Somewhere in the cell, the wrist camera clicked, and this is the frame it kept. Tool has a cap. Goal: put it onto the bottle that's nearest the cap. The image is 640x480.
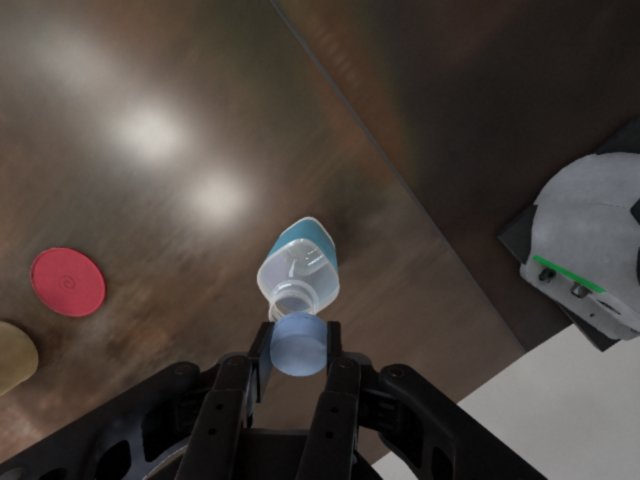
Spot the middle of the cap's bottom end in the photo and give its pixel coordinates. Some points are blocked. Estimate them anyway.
(301, 333)
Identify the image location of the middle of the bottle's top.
(291, 316)
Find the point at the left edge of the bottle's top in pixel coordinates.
(268, 312)
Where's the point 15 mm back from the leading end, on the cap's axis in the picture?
(298, 355)
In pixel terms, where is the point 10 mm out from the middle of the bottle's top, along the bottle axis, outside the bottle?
(289, 325)
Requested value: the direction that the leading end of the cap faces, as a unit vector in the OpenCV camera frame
[0.02, -0.44, 0.90]
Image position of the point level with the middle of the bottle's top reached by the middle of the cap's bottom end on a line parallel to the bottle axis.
(303, 320)
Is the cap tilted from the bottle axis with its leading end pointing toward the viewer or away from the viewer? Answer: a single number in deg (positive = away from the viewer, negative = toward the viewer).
-11
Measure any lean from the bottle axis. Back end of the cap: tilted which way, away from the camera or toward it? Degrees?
Away from the camera, 11°
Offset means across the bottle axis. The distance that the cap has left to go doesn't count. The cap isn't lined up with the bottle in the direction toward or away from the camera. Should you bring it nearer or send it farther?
Nearer
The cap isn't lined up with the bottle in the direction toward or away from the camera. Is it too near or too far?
Too far
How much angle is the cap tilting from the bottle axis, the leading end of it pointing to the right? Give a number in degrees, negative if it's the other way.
-2
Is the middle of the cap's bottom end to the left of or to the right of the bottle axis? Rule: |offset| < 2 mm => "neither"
right
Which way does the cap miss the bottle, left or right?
right
